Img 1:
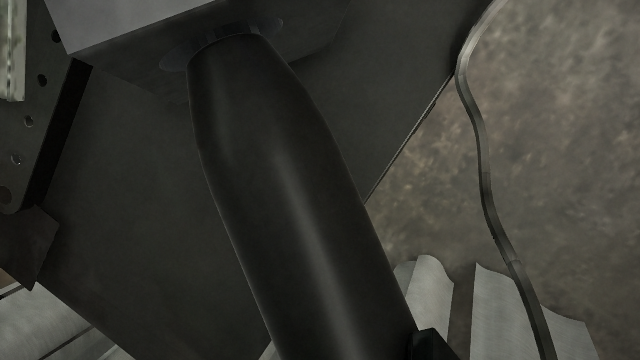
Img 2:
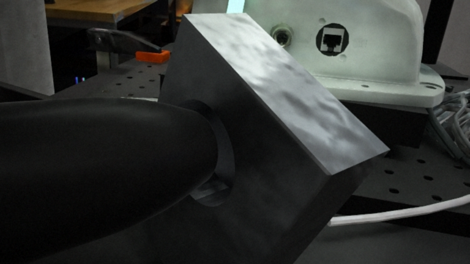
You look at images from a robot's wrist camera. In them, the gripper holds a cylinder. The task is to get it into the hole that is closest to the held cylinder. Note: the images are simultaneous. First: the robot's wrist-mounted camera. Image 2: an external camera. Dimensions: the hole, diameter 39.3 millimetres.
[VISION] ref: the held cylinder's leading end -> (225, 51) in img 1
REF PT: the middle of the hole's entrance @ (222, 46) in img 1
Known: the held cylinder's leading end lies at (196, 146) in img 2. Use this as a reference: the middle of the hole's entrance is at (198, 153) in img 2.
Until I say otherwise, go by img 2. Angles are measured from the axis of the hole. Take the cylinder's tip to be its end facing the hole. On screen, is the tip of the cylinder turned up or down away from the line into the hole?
down

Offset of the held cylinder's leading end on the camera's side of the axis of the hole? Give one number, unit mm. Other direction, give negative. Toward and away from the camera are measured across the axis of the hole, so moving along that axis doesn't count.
4.2

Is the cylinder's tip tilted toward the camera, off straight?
No.

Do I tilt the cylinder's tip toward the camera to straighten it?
Yes.
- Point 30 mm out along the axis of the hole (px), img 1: (259, 138)
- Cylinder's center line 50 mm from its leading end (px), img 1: (291, 210)
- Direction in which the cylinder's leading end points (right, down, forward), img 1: [-0.39, -0.92, 0.04]
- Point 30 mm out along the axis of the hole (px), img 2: (120, 175)
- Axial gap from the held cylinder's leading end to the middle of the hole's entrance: 3.0 mm
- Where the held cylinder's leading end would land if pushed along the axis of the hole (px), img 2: (203, 144)
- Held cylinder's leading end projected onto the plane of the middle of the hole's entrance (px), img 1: (221, 41)
